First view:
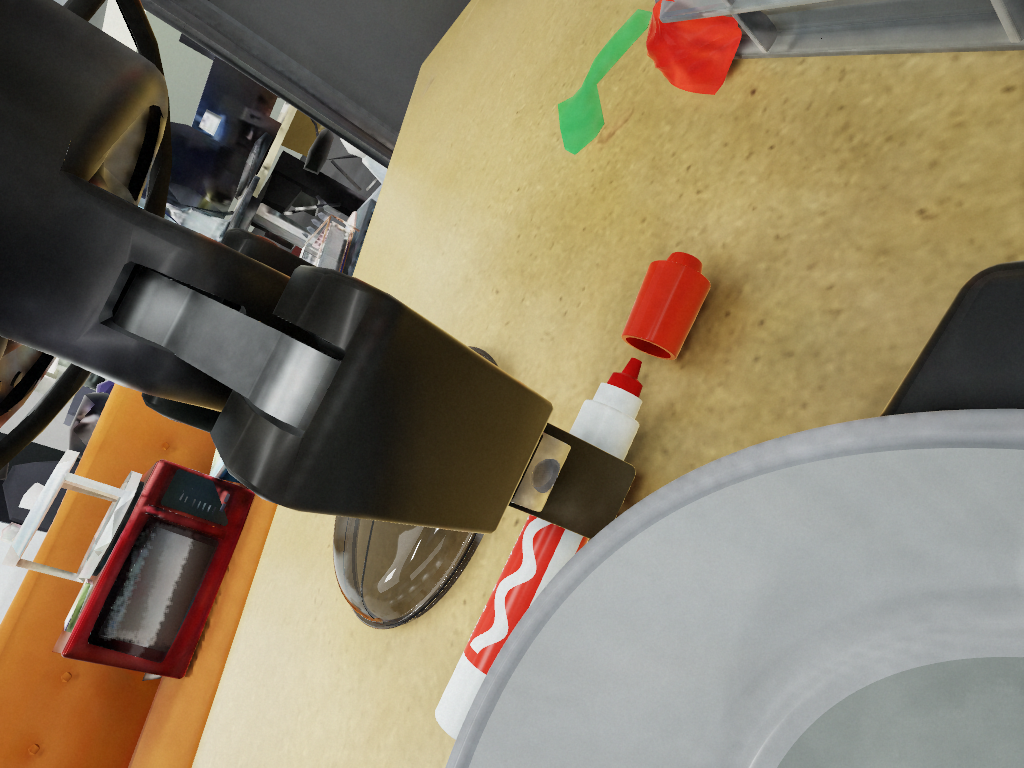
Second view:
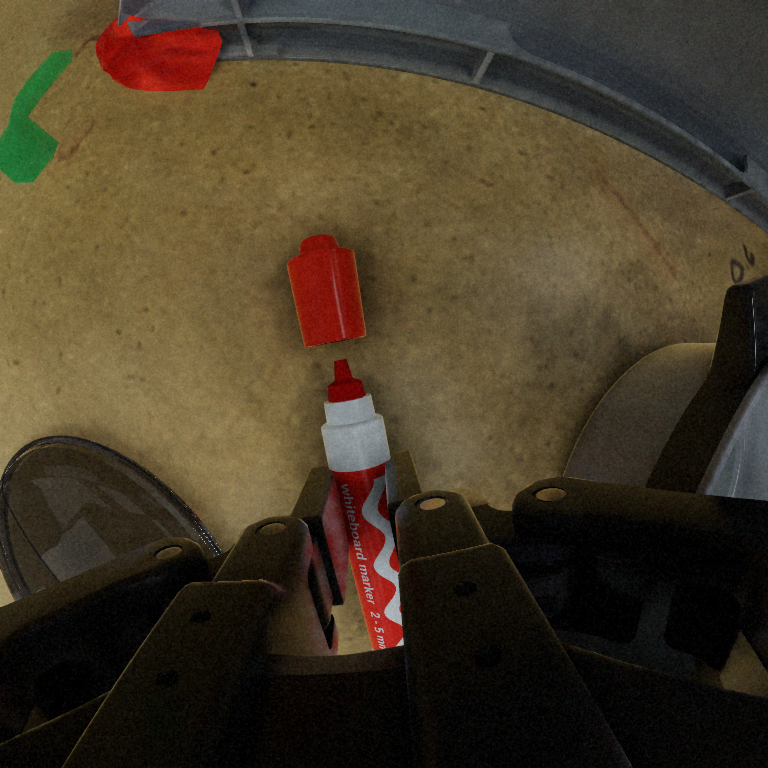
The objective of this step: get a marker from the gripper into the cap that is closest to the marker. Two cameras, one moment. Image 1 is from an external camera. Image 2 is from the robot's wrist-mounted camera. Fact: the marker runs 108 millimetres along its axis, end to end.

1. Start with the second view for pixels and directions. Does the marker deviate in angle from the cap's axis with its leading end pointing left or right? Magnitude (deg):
1 degree right

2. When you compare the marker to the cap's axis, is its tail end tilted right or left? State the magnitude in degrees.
1 degree left
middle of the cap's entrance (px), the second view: [335, 341]
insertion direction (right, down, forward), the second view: [-0.18, -0.98, -0.11]
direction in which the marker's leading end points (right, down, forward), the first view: [0.43, -0.90, 0.08]
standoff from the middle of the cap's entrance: 5 mm
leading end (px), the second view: [340, 359]
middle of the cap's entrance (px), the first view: [648, 347]
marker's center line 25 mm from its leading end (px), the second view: [358, 454]
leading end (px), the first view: [636, 360]
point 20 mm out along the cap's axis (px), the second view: [350, 416]

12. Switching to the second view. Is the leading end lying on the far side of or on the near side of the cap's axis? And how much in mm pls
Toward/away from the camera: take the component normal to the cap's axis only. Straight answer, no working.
2 mm to the near side
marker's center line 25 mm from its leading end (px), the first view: [598, 441]
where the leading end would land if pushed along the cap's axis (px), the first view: [643, 344]

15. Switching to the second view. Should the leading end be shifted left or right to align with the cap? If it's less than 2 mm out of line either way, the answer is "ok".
ok
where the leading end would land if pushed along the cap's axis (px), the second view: [336, 341]

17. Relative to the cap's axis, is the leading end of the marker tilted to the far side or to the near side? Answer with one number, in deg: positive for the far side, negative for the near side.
1

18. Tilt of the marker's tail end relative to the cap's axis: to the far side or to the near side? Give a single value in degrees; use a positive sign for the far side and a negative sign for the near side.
-1
